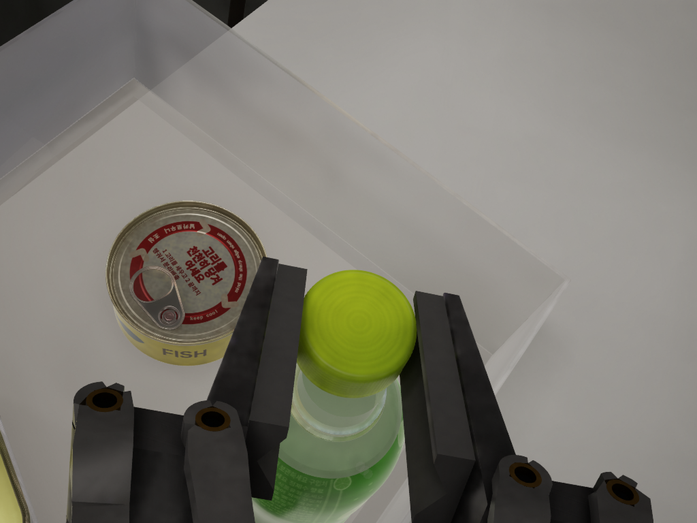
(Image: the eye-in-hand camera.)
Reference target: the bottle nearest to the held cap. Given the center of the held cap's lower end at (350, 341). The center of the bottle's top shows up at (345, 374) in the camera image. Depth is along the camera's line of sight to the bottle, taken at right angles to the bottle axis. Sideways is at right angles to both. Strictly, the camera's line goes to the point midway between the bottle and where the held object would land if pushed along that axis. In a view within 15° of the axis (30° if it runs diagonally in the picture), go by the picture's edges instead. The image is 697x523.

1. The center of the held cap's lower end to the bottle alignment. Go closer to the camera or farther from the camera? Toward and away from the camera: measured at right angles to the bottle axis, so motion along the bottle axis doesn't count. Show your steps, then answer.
Lower end at (350, 341), bottle at (345, 374)
Gap along the axis ≈ 31.1 mm
Pushed straight on, it lands at (331, 378)
Its miss has a component of 10.1 px closer to the camera
Scale that way ≈ 3.21 px/mm
Offset = 10.1 / 3.21 = 3.1 mm
So: Farther

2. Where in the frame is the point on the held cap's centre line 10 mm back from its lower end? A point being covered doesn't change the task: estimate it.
(357, 326)

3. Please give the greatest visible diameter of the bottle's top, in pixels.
87 px

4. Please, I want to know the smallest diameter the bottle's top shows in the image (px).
81 px
